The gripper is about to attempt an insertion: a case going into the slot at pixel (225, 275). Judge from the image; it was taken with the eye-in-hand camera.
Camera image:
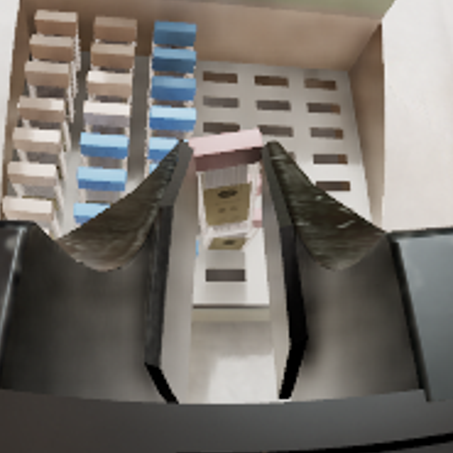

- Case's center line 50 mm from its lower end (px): (225, 177)
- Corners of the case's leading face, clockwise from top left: (200, 226), (249, 218), (252, 232), (202, 239)
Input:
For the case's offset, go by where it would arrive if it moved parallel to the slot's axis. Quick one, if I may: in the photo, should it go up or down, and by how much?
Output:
Down, 8.0 mm
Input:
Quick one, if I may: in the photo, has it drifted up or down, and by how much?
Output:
Up, 8.0 mm
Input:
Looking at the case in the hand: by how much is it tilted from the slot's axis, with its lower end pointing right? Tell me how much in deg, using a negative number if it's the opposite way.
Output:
10
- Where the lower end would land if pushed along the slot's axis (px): (210, 256)
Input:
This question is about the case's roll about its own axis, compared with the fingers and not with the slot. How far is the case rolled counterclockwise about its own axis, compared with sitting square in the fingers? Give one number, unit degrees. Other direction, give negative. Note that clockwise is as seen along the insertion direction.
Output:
9
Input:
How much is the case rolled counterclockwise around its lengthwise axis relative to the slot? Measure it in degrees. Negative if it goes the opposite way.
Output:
8
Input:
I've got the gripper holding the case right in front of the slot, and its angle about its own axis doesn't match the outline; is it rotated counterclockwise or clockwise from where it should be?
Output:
It's rotated 8° counterclockwise from where it should be.
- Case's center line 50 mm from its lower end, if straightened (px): (256, 176)
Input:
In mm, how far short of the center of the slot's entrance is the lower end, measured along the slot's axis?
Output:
Hard to tell from this far: probably 34 to 60 mm. A closer look would settle it.
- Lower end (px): (226, 229)
